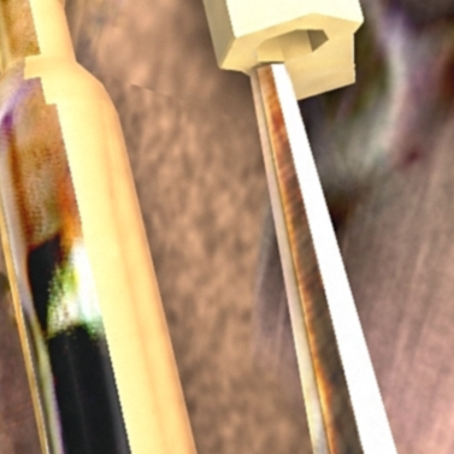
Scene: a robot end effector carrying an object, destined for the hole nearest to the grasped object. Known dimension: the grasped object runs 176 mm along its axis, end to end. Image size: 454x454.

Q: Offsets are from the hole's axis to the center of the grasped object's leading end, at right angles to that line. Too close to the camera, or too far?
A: Too far.
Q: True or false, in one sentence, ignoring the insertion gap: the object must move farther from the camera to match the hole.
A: False, it must not move farther from the camera.
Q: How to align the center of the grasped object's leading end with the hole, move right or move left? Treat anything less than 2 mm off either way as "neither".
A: Right
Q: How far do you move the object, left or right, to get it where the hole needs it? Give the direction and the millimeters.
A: 4 mm right
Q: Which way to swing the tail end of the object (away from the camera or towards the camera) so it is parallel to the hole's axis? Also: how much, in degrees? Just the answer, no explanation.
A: 1° towards
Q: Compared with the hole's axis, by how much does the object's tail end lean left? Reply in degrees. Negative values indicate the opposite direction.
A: 1
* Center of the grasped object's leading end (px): x=268, y=71
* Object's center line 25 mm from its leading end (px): x=303, y=228
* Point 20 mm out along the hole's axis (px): x=322, y=174
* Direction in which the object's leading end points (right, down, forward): [-0.21, -0.96, 0.19]
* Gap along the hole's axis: 1 mm
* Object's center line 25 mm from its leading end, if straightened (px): x=306, y=227
